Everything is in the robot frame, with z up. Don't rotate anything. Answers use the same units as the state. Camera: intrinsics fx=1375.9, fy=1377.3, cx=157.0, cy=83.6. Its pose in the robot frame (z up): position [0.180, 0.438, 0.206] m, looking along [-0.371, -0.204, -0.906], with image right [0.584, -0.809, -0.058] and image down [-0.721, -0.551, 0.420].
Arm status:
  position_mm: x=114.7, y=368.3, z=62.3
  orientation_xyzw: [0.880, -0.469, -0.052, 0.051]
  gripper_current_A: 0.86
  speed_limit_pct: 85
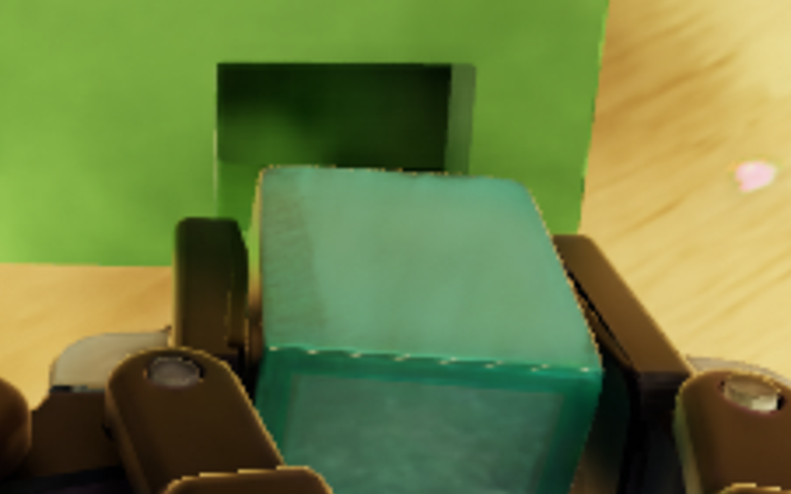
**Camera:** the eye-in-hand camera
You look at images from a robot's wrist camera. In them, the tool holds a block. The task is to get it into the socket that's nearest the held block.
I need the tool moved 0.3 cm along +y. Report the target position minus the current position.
x=0.0, y=3.0, z=0.0

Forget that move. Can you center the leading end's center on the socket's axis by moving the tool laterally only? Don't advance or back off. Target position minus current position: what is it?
x=-0.6, y=3.4, z=0.0
